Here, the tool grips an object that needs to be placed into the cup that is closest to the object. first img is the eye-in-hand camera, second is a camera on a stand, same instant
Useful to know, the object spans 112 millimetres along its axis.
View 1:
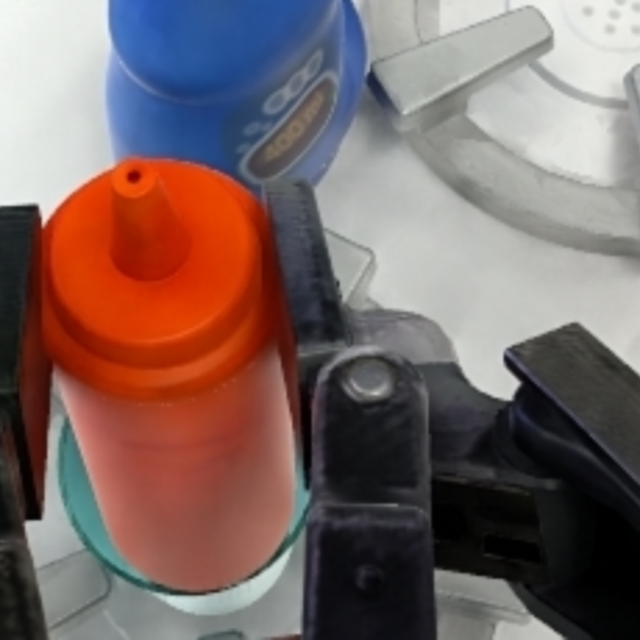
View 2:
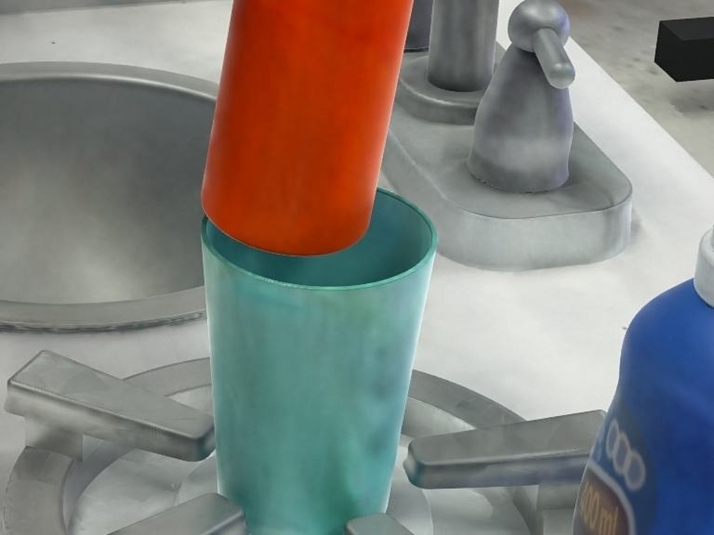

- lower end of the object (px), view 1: (198, 492)
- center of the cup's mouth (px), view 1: (188, 453)
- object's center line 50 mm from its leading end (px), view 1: (176, 379)
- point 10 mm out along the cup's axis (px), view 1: (184, 440)
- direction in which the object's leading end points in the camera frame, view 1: [0.06, 0.62, 0.78]
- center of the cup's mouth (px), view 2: (319, 230)
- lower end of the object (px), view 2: (284, 212)
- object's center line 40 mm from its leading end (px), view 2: (316, 40)
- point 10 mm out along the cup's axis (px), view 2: (322, 187)
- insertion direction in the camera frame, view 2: [-0.06, 0.87, 0.48]
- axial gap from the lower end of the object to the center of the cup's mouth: 3 mm
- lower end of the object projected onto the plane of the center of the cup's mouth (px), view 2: (283, 223)
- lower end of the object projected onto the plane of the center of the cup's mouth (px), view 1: (199, 495)
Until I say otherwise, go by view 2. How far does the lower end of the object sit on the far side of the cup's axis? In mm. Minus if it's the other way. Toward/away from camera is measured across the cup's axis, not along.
2
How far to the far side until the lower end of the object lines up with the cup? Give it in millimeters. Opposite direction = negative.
-2
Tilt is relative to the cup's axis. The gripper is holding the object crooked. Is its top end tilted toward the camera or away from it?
toward
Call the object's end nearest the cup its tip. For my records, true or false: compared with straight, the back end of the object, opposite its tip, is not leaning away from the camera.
True
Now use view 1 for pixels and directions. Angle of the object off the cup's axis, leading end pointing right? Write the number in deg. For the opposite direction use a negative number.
-0.1
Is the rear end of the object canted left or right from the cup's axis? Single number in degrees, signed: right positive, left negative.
0.1
